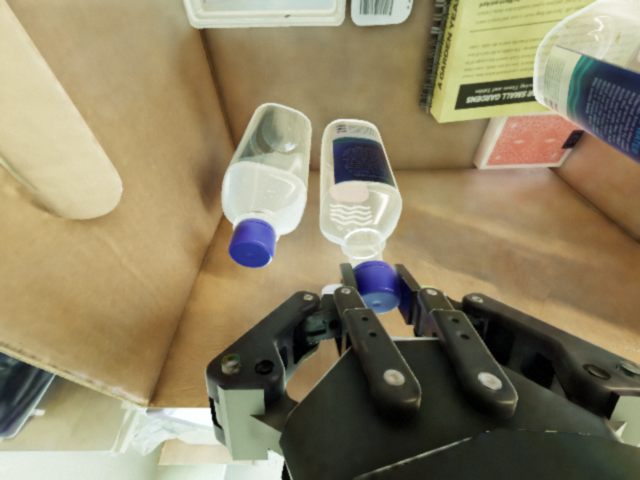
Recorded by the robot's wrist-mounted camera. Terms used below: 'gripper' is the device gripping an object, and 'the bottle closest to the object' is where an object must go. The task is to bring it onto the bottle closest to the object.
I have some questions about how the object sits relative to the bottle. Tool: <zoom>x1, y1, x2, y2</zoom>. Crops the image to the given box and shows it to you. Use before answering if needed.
<zoom>300, 200, 420, 320</zoom>
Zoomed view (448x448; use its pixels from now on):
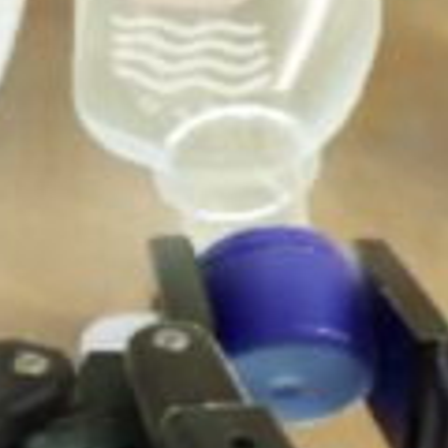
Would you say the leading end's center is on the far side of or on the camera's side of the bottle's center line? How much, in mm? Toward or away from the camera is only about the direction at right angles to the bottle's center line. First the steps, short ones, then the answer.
Leading end at x=268, y=275, bottle at x=246, y=240
Gap along the axis ≈ 13.3 mm
Pushed straight on, it lands at x=258, y=215
Its miss has a component of 22.4 px towards the camera
Scale that way ≈ 3.34 px/mm
Offset = 22.4 / 3.34 = 6.7 mm
Answer: 6.7 mm to the camera's side
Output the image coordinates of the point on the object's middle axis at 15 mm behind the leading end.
x=279, y=349
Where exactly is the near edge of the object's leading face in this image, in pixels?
x=260, y=222
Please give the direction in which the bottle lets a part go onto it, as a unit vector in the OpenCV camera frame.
[0.01, -0.73, 0.69]
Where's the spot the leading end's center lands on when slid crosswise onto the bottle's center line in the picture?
x=255, y=299
